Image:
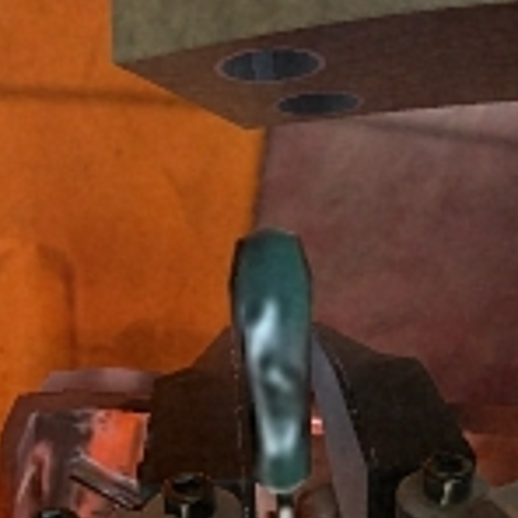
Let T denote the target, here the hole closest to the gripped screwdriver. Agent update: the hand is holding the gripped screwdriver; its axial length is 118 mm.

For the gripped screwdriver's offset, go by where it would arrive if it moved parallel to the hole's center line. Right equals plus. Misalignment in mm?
-2 mm
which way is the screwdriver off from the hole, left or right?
left
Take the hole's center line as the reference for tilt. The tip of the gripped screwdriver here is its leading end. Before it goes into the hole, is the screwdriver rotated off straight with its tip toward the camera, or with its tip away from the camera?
It's rotated with its tip toward the camera.
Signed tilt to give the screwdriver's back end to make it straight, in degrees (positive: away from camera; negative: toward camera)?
-5°
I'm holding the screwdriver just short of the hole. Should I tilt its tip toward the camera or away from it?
Away from the camera.
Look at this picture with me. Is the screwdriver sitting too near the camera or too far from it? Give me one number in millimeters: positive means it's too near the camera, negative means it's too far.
-4 mm
